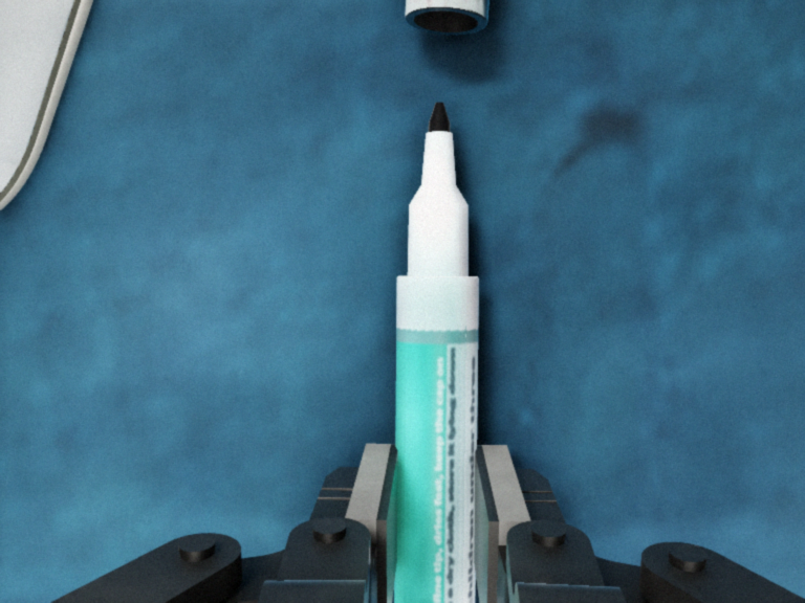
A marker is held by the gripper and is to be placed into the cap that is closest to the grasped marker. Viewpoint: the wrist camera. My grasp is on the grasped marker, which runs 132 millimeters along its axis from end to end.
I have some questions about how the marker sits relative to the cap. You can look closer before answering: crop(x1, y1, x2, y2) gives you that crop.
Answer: crop(270, 0, 590, 320)
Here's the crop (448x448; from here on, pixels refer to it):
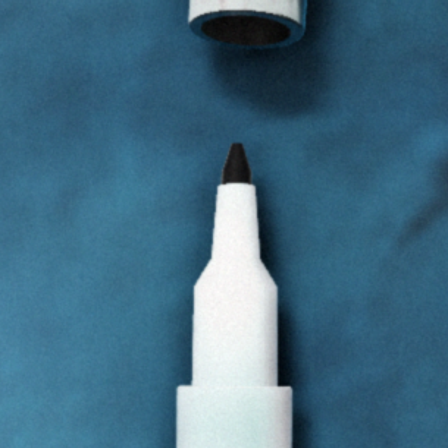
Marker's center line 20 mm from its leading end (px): (235, 287)
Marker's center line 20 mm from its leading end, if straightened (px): (226, 286)
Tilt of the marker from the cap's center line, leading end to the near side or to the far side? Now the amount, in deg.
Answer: 0°
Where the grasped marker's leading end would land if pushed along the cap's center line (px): (244, 35)
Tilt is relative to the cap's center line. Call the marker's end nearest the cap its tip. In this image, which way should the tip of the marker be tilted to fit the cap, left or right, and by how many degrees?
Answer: Right, 4 degrees
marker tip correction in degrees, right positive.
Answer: 4
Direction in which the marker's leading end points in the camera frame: [0.01, -1.00, -0.03]
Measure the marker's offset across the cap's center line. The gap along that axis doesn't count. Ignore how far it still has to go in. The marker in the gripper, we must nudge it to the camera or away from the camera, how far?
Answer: To the camera, 2.0 mm.
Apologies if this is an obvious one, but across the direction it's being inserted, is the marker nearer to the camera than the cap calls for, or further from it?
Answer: further
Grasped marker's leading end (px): (236, 144)
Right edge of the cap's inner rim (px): (291, 33)
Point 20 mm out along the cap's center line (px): (235, 176)
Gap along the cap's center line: 15.0 mm
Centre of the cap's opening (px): (245, 30)
